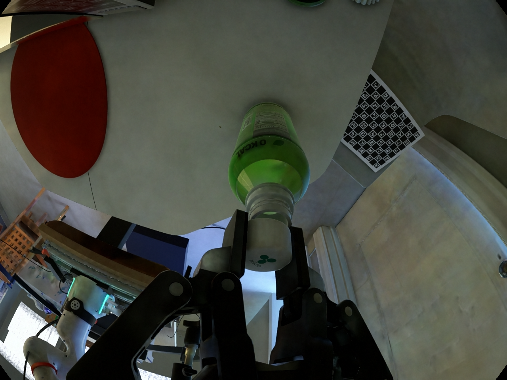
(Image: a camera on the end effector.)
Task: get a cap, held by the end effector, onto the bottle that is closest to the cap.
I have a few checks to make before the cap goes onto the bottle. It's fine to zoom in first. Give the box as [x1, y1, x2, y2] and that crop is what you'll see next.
[220, 180, 330, 290]
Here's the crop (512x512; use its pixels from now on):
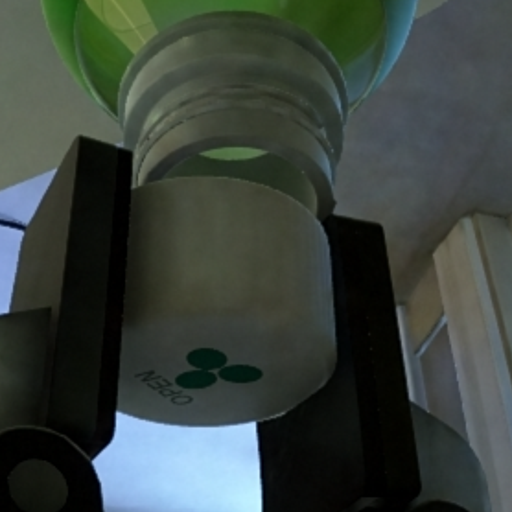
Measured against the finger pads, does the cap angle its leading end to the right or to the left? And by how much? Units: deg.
0 degrees
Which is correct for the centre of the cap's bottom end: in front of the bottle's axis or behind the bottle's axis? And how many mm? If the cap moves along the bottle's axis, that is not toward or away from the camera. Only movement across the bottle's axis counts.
0.3 mm in front
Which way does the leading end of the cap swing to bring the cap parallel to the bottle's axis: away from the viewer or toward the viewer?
Away
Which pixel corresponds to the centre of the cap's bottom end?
[203, 248]
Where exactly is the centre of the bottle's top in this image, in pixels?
[235, 211]
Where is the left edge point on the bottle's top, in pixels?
[135, 211]
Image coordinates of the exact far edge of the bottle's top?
[234, 279]
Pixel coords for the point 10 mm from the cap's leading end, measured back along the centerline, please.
[202, 320]
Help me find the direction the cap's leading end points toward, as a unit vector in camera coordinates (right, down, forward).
[0.04, -0.69, 0.72]
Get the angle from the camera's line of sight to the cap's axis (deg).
55
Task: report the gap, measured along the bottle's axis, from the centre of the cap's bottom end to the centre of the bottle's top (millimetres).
6.7
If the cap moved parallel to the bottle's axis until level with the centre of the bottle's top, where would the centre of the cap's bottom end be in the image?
[203, 210]
